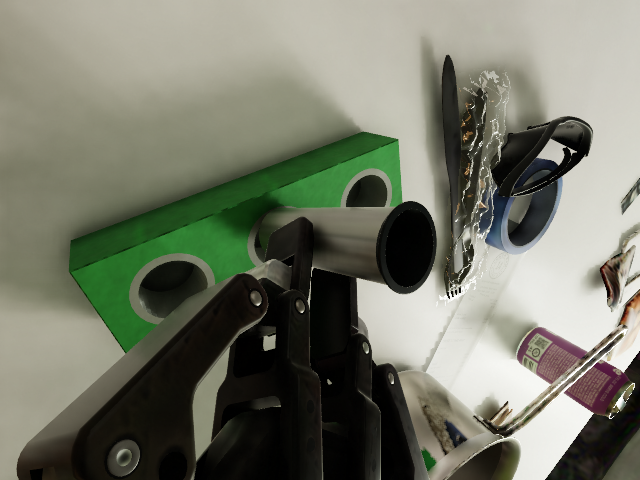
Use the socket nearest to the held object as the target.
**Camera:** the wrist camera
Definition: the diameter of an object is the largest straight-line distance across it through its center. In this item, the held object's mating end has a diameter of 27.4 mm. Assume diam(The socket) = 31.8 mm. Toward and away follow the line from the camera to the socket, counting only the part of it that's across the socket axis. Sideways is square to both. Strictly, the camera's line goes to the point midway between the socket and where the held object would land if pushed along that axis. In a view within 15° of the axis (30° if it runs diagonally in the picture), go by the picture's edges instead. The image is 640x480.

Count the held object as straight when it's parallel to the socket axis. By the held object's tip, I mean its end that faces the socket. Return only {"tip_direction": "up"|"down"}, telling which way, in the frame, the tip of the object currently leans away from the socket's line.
{"tip_direction": "down"}
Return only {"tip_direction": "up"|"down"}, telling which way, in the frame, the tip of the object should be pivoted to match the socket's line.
{"tip_direction": "up"}
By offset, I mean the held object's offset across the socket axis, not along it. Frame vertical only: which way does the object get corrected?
Toward the bottom
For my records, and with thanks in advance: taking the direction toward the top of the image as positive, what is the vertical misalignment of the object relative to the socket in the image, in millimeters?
+2 mm
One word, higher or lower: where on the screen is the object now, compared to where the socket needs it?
higher
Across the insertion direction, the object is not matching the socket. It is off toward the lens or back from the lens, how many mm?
Toward the lens, 7 mm.
